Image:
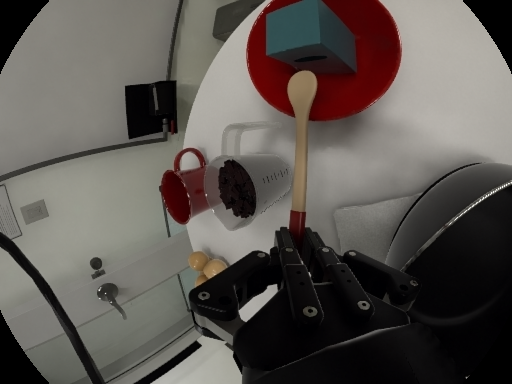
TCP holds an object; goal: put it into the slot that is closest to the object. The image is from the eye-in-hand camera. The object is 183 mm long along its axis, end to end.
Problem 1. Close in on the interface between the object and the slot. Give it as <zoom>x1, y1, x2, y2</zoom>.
<zoom>230, 30, 400, 200</zoom>
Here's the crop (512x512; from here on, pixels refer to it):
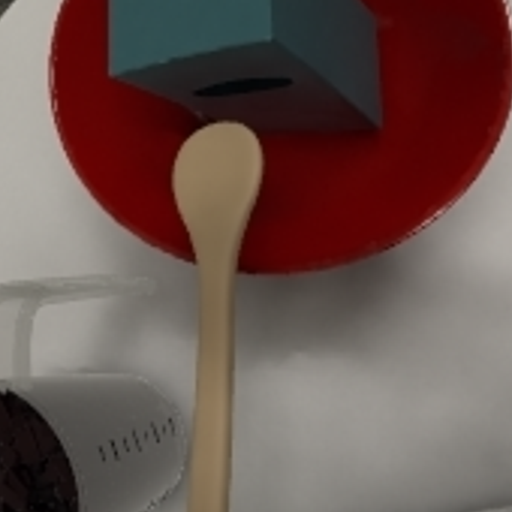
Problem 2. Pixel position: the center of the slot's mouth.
(240, 86)
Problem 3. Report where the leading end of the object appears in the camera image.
(215, 126)
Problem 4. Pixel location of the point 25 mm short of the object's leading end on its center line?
(216, 202)
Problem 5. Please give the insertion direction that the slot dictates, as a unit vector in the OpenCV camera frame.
[0.02, -0.94, -0.33]
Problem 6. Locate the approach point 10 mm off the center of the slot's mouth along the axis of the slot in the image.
(241, 116)
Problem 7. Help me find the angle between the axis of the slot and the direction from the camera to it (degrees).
69.6
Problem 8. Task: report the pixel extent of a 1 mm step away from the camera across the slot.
1.1
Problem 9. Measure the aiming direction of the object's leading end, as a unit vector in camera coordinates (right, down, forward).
[0.04, -0.99, -0.12]
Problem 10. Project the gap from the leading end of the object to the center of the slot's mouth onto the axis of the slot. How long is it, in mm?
15 mm
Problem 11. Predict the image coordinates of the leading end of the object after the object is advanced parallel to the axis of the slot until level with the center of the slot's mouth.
(214, 79)
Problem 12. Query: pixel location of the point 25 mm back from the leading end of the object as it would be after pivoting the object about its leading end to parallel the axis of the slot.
(214, 207)
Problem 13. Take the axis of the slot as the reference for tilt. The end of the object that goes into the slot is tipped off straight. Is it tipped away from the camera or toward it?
away
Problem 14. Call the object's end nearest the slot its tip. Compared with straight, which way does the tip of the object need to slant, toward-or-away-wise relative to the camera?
Toward the camera
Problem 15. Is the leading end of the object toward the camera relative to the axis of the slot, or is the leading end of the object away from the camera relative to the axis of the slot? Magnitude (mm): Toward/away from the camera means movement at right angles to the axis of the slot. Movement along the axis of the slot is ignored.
Unclear from this view: somewhere between 9 mm toward and 3 mm away. I'd look again from closer, or from another side.
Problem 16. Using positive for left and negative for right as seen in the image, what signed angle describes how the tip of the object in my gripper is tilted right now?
1.9°
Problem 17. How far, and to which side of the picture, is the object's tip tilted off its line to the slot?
1.9° to the left
